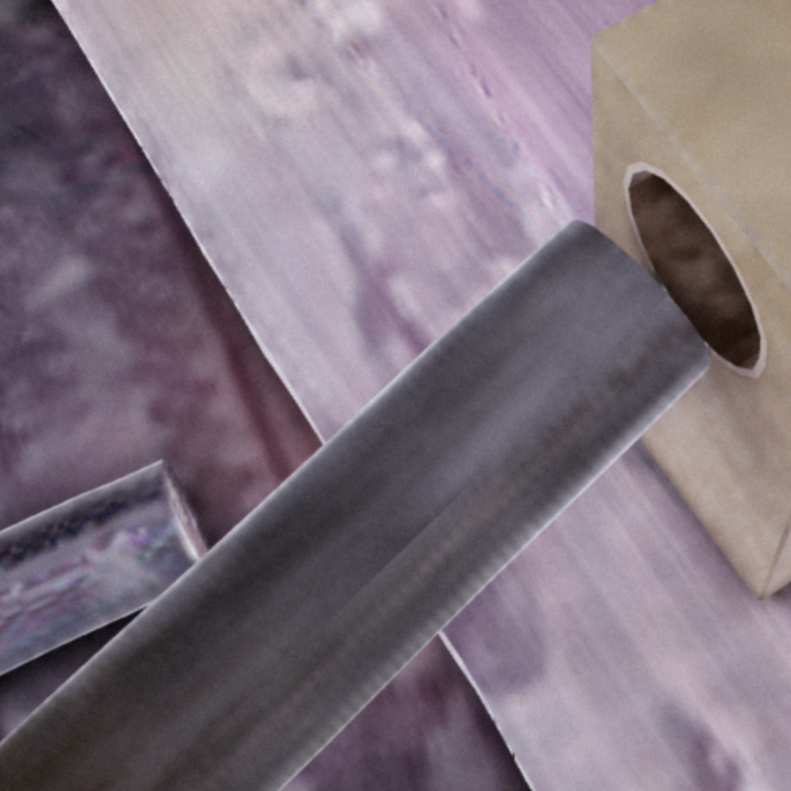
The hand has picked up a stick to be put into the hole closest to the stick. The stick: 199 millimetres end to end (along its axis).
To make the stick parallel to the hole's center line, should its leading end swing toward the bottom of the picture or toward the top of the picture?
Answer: Down
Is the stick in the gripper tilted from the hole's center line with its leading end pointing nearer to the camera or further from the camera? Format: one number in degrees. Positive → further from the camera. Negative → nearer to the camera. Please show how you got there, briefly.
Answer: If it were straight, the stick would be seen about 75° from end-on
It's seen about 78° from end-on
Its rear end leans 78 - 75 = 3° further from the camera, so its leading end points nearer to the camera
Answer: -3
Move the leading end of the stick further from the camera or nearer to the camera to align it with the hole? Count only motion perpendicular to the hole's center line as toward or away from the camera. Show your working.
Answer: Leading end at (638, 295), hole at (692, 271)
Gap along the axis ≈ 5.2 mm
Pushed straight in, it lands at (675, 272)
Its miss has a component of 15.4 px further from the camera
Scale that way ≈ 2.67 px/mm
Offset = 15.4 / 2.67 = 5.8 mm
Answer: Nearer
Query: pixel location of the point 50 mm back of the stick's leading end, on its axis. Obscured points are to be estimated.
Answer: (299, 617)
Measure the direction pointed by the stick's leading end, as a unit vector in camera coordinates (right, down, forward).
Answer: [0.70, -0.67, 0.23]
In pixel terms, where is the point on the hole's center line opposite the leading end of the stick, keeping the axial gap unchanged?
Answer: (653, 294)
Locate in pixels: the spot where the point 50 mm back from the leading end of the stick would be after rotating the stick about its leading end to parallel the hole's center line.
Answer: (233, 535)
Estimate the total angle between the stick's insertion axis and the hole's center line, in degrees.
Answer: 13°
